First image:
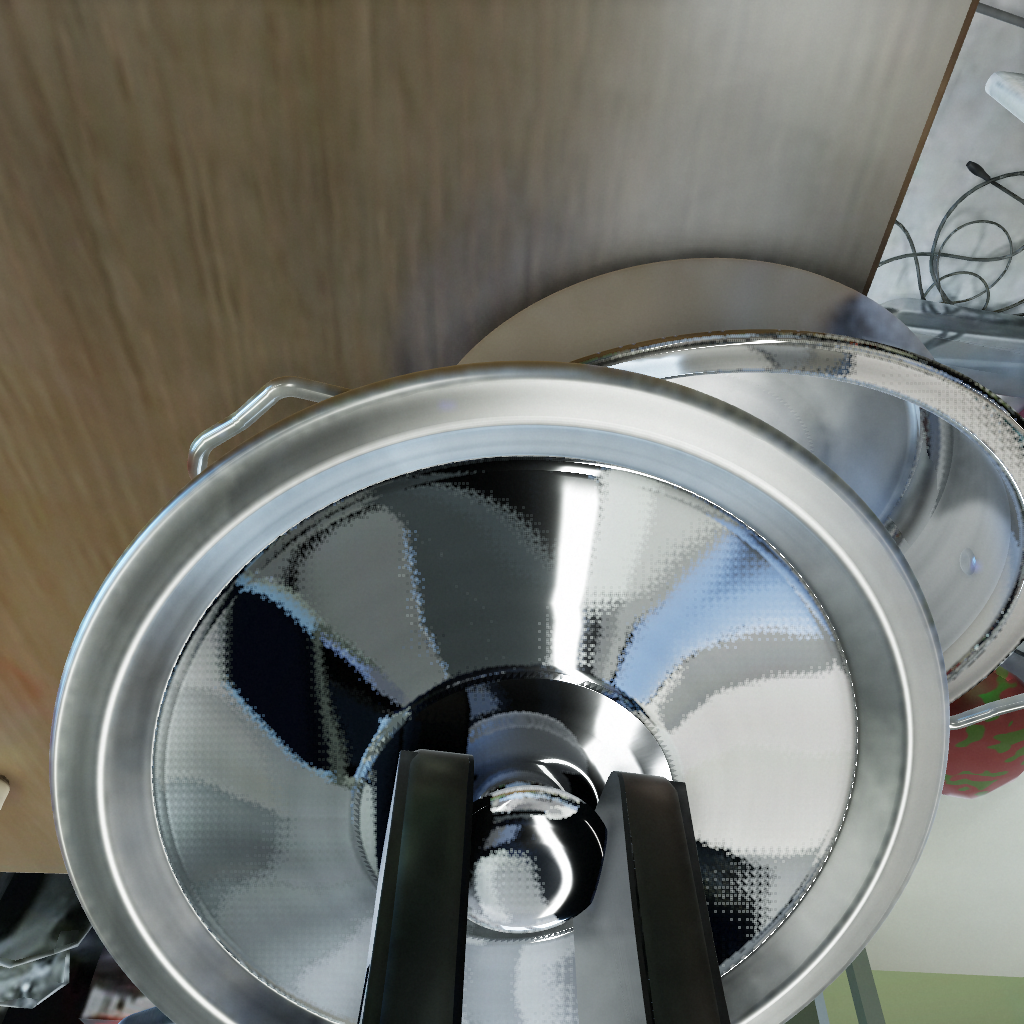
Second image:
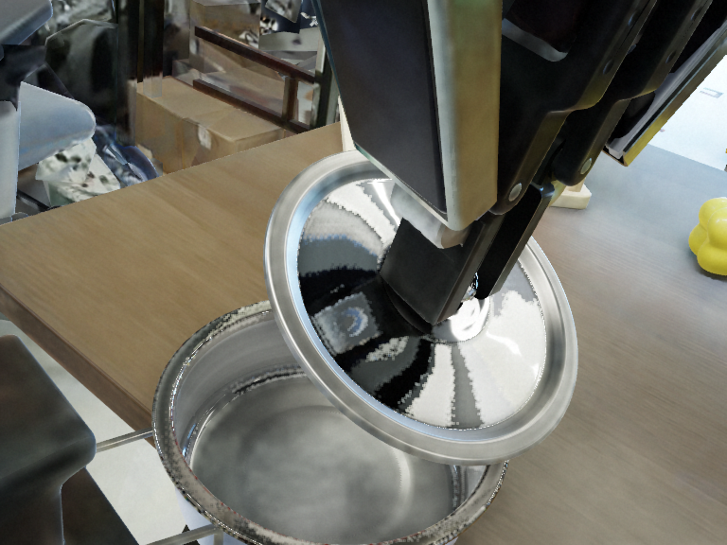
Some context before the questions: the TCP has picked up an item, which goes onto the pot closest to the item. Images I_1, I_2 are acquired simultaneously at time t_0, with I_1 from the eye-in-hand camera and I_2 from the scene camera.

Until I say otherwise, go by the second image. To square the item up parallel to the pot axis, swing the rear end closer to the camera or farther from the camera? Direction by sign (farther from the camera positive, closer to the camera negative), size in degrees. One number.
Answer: +17

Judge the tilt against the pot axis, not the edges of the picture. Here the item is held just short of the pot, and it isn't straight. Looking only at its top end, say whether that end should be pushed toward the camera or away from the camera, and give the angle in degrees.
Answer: Away from the camera, 17°

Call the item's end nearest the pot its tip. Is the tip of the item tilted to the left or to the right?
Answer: The tip is tilted to the left.

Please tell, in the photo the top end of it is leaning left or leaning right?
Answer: right

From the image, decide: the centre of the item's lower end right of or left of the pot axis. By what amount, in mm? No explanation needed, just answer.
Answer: Right, 18.9 mm

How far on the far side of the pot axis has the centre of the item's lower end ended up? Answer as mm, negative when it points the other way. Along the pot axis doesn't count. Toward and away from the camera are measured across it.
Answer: +19.2

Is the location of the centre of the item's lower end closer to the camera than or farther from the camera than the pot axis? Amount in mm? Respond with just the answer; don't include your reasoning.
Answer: Farther, 19.2 mm
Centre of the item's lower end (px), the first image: [516, 791]
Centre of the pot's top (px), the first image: [692, 627]
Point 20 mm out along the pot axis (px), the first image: [714, 752]
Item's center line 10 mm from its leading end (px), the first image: [524, 855]
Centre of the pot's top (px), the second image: [336, 399]
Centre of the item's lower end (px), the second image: [429, 292]
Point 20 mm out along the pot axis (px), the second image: [346, 346]
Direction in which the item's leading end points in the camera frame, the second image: [-0.43, 0.51, 0.74]
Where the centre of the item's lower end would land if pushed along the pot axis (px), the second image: [409, 370]
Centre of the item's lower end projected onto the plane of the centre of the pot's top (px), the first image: [518, 589]
